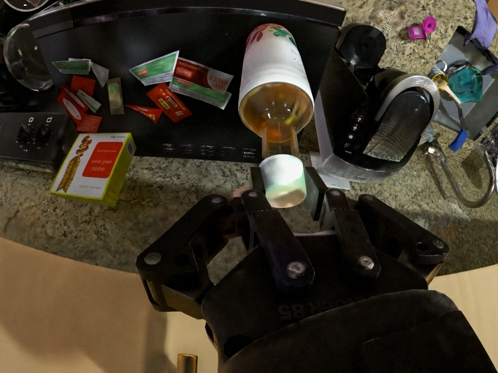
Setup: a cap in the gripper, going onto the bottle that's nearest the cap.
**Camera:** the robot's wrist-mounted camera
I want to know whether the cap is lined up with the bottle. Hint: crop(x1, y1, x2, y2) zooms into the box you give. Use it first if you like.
crop(240, 120, 340, 220)
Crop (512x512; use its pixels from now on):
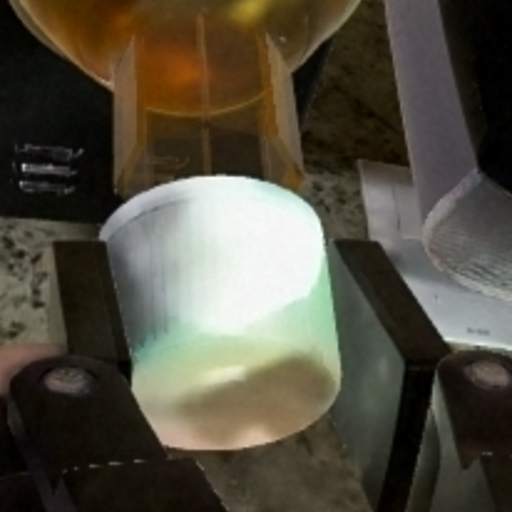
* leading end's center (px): (209, 245)
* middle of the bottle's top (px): (209, 183)
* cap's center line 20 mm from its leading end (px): (217, 368)
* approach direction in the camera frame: [0.02, -0.83, 0.55]
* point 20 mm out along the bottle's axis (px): (217, 299)
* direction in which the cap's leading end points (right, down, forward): [0.02, -0.84, 0.54]
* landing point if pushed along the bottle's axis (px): (206, 202)
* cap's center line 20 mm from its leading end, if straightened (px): (217, 367)

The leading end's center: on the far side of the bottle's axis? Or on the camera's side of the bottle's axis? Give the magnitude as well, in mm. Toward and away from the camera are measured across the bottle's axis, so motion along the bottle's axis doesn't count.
far side, 4 mm

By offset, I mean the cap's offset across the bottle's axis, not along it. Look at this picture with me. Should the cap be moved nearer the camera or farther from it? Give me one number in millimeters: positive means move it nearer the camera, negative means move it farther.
+4 mm
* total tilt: 1°
